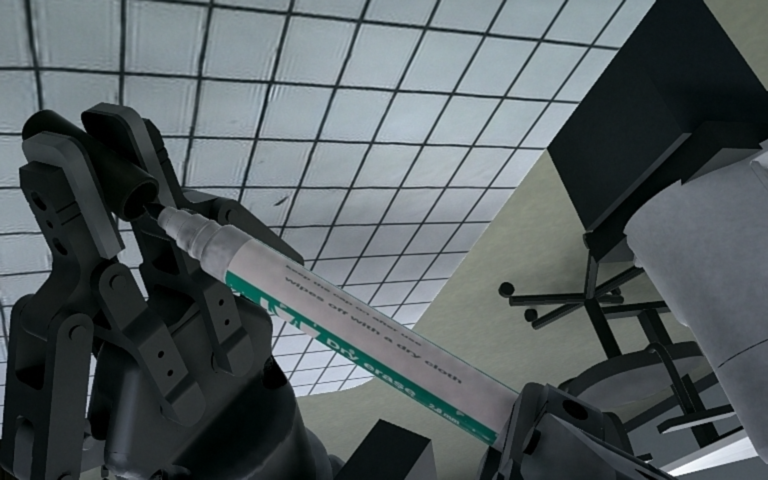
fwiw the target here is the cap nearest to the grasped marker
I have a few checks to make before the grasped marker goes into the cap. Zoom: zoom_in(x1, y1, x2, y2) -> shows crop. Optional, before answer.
zoom_in(100, 150, 220, 270)
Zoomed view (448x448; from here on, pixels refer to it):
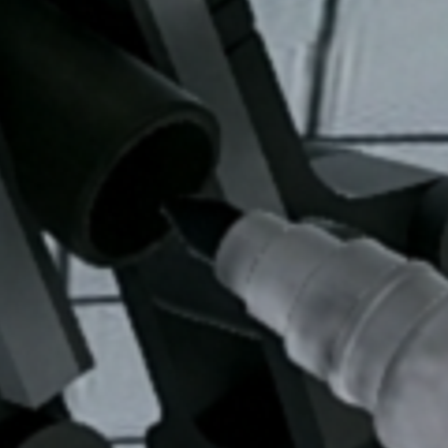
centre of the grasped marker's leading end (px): (166, 201)
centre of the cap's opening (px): (152, 188)
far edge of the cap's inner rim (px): (185, 212)
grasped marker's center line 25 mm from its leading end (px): (410, 346)
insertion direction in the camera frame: [-0.81, -0.54, 0.21]
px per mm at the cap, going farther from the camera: 6.4
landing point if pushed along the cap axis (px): (159, 195)

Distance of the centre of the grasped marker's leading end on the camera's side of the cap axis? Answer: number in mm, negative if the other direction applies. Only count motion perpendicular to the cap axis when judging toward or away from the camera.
-1.6

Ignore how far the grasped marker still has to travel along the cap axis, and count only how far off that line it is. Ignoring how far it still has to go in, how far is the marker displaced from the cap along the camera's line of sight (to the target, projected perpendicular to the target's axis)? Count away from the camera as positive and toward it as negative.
+1.6 mm

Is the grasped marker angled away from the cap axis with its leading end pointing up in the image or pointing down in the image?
down
